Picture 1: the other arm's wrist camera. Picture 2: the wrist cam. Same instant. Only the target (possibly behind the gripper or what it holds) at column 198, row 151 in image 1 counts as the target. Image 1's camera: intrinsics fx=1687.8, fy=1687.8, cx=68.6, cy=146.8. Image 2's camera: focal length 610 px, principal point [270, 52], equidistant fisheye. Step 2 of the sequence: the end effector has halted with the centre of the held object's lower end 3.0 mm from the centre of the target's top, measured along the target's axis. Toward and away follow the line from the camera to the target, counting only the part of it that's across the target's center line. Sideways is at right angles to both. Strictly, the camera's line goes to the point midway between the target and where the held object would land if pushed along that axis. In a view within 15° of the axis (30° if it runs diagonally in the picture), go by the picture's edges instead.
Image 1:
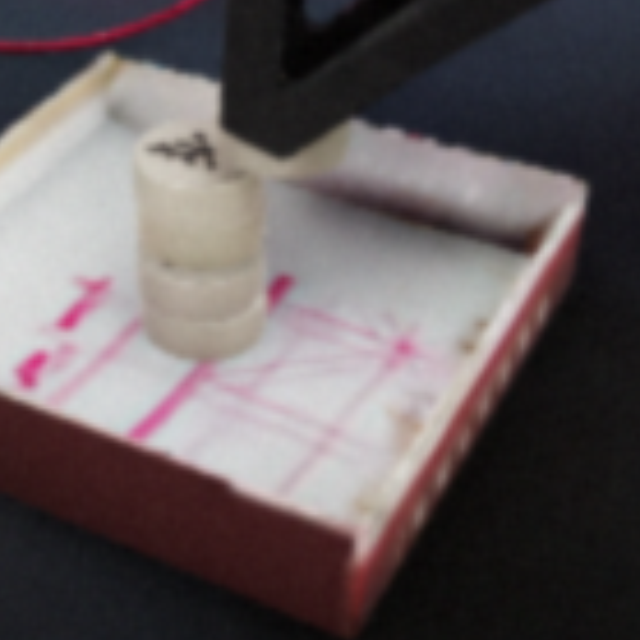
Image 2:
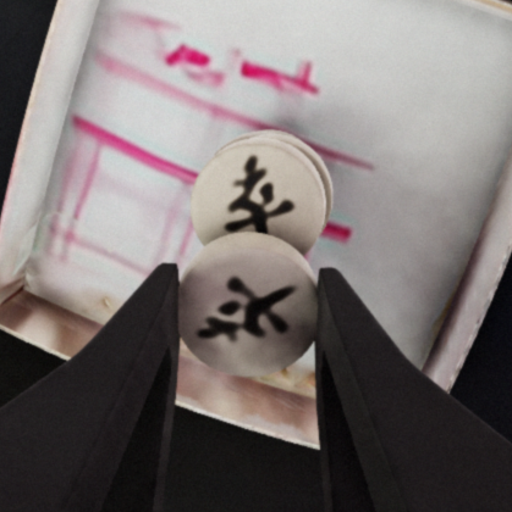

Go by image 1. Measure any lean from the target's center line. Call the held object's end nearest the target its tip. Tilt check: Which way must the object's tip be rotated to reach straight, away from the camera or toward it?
The tip must be rotated 6.1° away from the camera.
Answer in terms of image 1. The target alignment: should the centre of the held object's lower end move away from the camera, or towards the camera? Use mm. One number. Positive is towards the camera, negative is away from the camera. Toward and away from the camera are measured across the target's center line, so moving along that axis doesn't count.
-3
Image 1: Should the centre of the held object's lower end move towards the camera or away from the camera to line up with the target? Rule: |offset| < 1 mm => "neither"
away
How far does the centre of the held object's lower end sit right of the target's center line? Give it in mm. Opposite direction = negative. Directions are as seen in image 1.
+16
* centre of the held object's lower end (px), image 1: [279, 149]
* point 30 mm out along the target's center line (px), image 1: [201, 17]
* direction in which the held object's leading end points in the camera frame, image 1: [-0.01, 0.90, 0.43]
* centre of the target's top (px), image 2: [255, 211]
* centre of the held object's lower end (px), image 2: [248, 294]
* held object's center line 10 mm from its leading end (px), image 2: [247, 315]
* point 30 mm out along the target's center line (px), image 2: [231, 260]
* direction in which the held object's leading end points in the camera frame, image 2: [-0.01, 0.00, 1.00]
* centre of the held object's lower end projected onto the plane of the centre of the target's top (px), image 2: [250, 288]
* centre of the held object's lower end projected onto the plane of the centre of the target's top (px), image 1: [279, 162]
